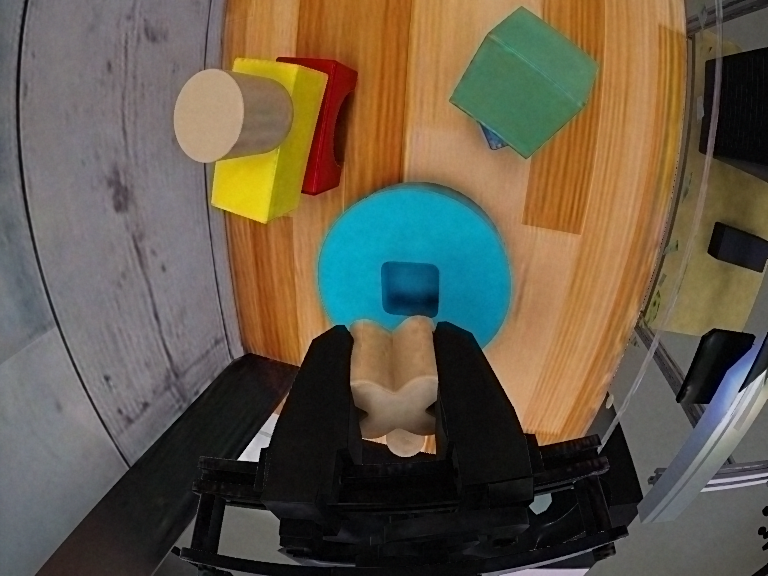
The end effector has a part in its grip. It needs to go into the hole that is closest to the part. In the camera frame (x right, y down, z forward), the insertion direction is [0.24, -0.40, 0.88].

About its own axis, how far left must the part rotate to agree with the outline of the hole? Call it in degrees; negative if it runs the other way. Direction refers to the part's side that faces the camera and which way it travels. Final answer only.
-2

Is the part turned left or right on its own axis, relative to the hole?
left

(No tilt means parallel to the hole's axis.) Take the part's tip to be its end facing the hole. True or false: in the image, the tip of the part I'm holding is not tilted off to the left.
False

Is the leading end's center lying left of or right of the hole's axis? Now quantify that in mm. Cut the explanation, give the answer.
right, 2.8 mm

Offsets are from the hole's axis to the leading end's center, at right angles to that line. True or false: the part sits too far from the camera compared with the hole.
False

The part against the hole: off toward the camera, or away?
toward the camera

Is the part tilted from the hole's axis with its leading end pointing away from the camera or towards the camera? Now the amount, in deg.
towards, 3 degrees
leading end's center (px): [393, 349]
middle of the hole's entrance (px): [409, 290]
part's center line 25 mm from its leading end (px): [396, 413]
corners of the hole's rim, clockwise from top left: [380, 260], [439, 263], [438, 318], [382, 314]
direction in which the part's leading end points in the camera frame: [-0.01, -0.54, 0.84]
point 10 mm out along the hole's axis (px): [405, 299]
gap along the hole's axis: 52.6 mm
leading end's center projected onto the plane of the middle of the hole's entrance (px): [419, 284]
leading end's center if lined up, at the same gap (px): [380, 356]
